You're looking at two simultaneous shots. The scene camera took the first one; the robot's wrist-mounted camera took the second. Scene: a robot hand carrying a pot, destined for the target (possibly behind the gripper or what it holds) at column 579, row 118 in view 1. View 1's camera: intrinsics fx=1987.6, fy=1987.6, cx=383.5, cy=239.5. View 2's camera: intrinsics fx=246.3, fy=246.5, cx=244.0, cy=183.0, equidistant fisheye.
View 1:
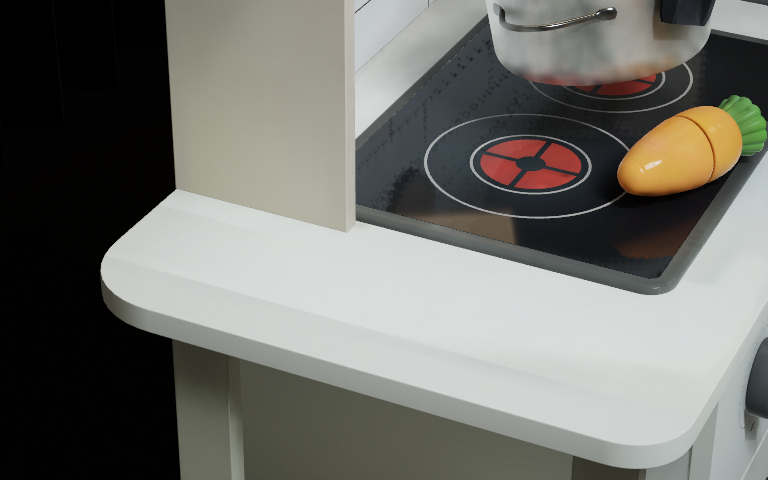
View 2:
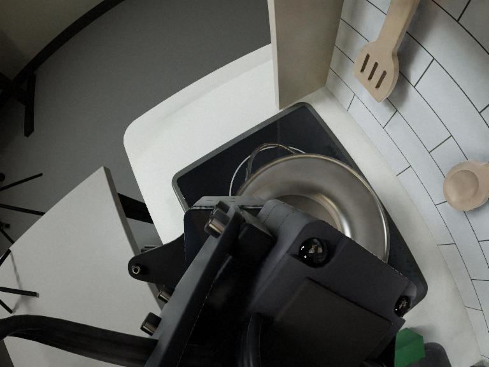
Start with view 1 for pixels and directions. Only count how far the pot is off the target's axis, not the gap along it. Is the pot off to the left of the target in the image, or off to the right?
It's off to the right.
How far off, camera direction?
6.6 mm too close to the camera.
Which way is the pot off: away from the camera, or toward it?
toward
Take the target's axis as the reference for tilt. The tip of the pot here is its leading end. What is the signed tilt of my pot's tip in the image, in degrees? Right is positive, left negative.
9°
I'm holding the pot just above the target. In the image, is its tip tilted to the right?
Yes
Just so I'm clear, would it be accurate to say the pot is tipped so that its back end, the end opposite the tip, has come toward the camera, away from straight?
No
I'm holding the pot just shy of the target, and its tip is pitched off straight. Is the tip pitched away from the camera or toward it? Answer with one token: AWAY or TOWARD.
TOWARD
